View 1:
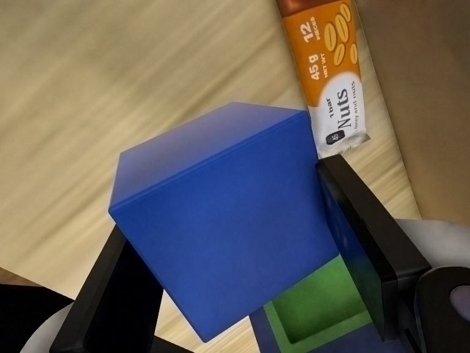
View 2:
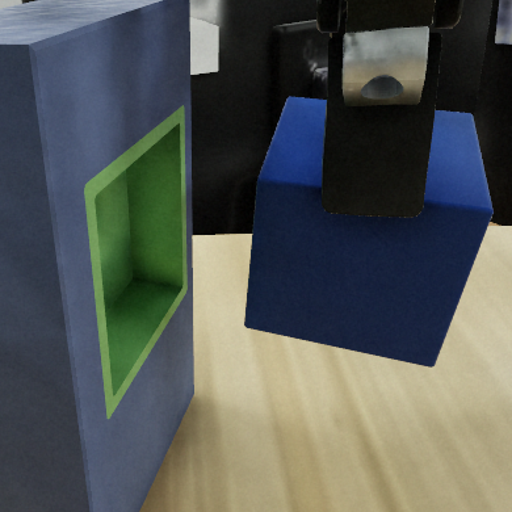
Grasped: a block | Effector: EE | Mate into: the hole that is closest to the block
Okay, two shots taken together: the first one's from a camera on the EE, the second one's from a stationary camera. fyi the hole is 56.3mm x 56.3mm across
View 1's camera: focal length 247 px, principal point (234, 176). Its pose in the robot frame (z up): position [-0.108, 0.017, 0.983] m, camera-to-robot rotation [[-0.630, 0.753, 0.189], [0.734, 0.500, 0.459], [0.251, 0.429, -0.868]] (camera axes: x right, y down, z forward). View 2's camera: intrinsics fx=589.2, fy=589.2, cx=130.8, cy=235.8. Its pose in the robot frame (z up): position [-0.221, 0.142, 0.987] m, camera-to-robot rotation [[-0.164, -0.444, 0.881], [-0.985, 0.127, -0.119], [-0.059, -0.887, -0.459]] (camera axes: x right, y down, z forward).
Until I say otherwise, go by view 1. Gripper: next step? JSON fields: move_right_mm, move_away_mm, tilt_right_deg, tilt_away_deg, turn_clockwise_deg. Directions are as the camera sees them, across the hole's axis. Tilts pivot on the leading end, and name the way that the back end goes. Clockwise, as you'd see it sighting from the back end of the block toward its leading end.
{"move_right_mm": 29.7, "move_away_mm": 9.0, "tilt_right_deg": 4, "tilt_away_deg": -3, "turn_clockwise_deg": 9}
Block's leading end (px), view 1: (245, 250)
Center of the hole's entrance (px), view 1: (318, 258)
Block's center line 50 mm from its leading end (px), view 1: (193, 138)
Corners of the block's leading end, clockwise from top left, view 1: (177, 247), (268, 196), (341, 255), (204, 346)
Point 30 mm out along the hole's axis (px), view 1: (310, 210)
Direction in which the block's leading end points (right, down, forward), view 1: [0.34, 0.83, 0.44]
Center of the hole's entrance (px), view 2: (148, 251)
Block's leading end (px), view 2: (265, 209)
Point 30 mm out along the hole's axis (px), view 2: (258, 268)
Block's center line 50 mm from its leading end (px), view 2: (450, 237)
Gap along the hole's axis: 0.0255 m
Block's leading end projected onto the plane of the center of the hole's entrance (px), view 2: (184, 200)
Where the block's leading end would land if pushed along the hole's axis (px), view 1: (259, 289)
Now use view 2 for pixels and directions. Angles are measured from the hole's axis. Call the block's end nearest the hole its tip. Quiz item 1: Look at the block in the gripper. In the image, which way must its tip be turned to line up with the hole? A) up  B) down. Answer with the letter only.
B
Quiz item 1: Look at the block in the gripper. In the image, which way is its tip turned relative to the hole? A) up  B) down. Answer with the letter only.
A
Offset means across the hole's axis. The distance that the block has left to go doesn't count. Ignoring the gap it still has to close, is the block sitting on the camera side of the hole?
No
